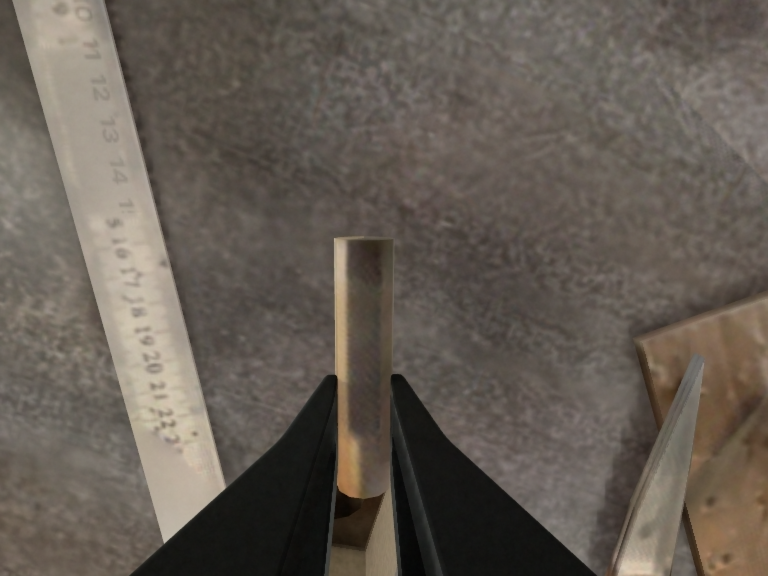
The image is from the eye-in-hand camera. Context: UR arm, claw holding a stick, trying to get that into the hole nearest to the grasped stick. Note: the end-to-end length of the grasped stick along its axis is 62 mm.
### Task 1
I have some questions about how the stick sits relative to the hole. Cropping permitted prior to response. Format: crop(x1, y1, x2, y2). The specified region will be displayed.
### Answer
crop(220, 266, 530, 576)
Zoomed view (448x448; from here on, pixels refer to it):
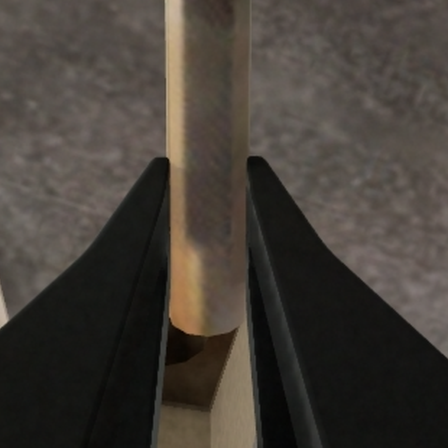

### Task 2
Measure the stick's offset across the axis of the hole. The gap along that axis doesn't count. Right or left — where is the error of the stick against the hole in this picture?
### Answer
Right

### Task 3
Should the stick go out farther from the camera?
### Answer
Yes

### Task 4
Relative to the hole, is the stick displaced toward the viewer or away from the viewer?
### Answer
Toward the viewer
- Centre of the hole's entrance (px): (162, 336)
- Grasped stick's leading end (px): (208, 312)
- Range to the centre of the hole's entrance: 13.1 cm
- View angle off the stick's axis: 57.0 degrees
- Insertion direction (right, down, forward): [0.00, 0.98, 0.18]
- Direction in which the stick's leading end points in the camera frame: [0.00, 0.98, 0.18]
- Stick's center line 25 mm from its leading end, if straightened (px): (206, 178)
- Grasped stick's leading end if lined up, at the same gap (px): (161, 311)
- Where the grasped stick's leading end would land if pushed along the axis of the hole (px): (208, 337)
